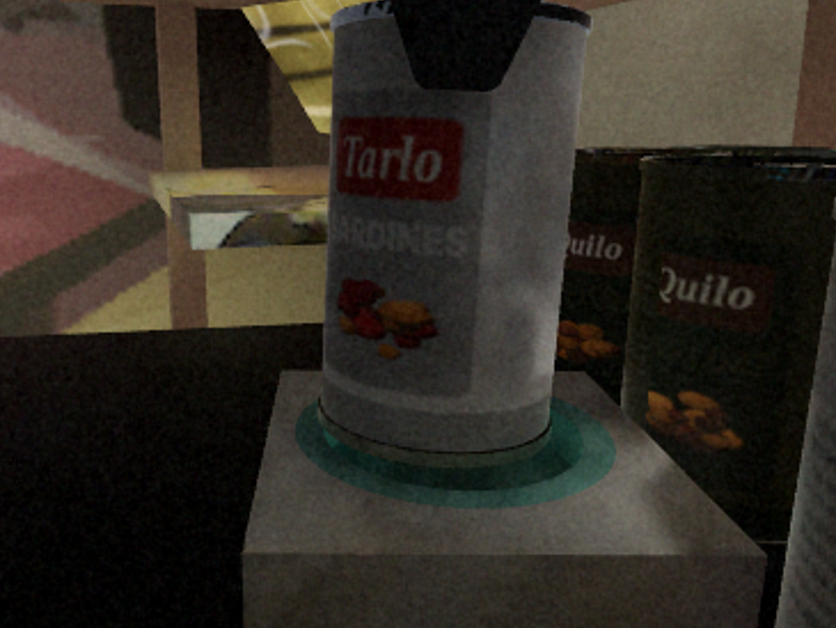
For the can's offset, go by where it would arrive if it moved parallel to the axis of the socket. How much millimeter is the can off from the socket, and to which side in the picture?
4 mm to the left
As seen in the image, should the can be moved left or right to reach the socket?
Right
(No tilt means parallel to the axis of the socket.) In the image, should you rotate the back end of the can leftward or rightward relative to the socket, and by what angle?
Leftward, 2°
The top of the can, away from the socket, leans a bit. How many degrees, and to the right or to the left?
2° to the right
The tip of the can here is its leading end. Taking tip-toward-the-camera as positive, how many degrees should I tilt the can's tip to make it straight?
-2 degrees
